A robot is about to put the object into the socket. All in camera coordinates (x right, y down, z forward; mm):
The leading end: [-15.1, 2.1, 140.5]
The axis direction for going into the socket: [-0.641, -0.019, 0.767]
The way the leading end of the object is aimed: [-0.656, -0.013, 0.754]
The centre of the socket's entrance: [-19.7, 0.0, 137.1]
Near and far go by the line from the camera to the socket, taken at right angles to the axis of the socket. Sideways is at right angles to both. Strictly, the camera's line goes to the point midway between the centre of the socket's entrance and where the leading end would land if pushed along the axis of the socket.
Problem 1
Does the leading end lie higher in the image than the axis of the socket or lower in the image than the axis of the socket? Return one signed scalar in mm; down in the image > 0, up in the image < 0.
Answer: 1.8
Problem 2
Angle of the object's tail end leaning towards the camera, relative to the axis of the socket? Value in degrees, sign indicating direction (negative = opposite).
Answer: -1
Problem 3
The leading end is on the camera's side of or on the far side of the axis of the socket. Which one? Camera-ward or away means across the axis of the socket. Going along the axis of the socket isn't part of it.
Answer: far side
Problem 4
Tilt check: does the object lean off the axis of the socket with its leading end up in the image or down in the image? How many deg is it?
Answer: 0 degrees
